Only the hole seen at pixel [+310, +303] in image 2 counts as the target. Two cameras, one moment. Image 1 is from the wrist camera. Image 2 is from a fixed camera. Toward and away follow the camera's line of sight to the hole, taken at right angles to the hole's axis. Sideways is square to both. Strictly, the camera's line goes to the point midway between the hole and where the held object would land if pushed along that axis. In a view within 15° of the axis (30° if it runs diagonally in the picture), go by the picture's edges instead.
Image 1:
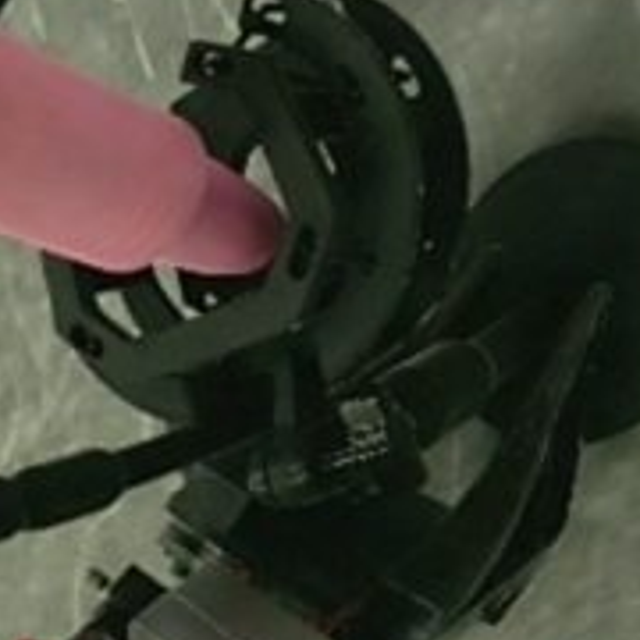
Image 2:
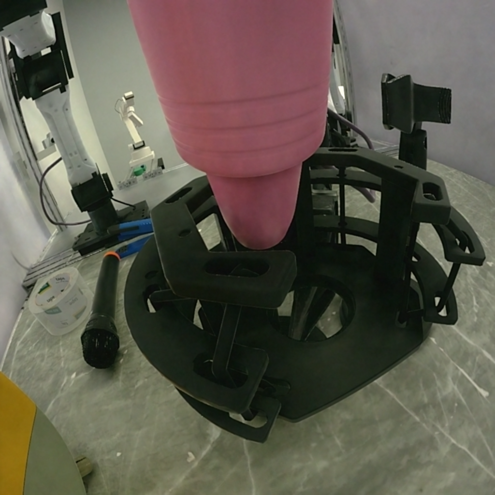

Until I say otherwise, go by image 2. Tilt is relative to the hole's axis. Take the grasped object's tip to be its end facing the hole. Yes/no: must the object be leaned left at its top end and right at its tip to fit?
yes
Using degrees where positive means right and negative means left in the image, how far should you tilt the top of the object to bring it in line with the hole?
-5°
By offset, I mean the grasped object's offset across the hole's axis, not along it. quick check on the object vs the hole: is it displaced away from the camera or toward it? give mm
away from the camera, 8 mm
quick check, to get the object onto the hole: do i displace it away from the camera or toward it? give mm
toward the camera, 8 mm
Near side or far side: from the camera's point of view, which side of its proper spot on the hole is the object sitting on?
Far side
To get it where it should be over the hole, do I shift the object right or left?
right
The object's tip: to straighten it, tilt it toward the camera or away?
Toward, by 21°.
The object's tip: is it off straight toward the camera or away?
Away, by 21°.
